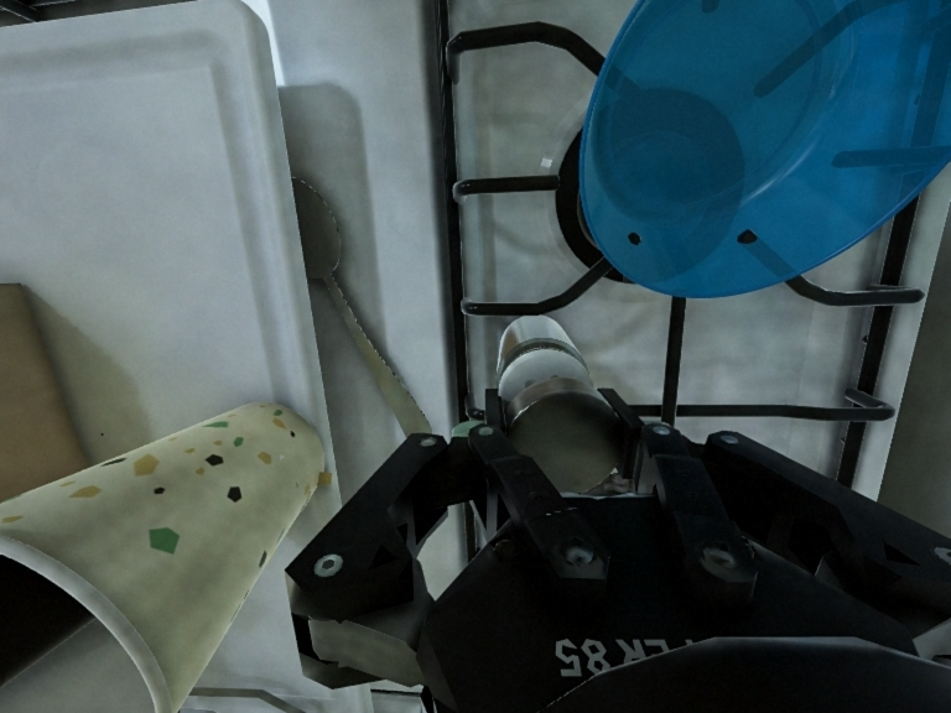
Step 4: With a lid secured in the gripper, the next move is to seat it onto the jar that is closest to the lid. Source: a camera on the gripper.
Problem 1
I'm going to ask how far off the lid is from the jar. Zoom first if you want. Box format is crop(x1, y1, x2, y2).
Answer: crop(500, 320, 730, 550)
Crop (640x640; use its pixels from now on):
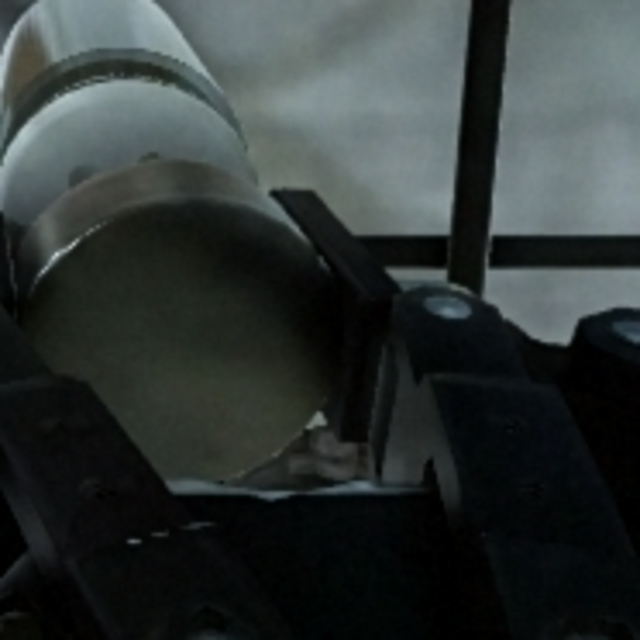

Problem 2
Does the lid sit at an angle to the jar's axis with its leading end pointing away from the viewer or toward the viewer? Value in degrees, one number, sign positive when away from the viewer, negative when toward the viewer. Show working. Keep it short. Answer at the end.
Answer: If it were straight, the lid would be seen about 26° from end-on
It's seen about 32° from end-on
Its back end leans 32 - 26 = 6° away from the viewer, so its leading end points toward the viewer
Answer: -6

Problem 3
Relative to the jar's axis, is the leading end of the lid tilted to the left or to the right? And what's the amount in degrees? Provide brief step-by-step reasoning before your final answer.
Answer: Leading end at (155, 300)
10 mm back along its center line: (172, 337)
If it were straight, that would be at (164, 333)
The difference has a component of 6.8 px to the right
At about 7.6 px/mm, that's 6.8 / 7.6 = 0.9 mm
Its back end leans asin(0.9 / 10) = 5° that way, so its leading end points to the left
Answer: left, 5 degrees

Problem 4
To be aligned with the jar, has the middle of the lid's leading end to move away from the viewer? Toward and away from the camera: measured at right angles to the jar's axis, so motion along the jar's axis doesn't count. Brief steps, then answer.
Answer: Leading end at (155, 300), jar at (127, 219)
Gap along the axis ≈ 6.5 mm
Pushed straight on, it lands at (151, 281)
Its miss has a component of 65.3 px away from the viewer
Scale that way ≈ 6.36 px/mm
Offset = 65.3 / 6.36 = 10.3 mm
Answer: no
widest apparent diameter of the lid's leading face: 308 px
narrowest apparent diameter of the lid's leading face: 268 px
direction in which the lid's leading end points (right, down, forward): [-0.01, -0.32, 0.95]
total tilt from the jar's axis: 7 degrees
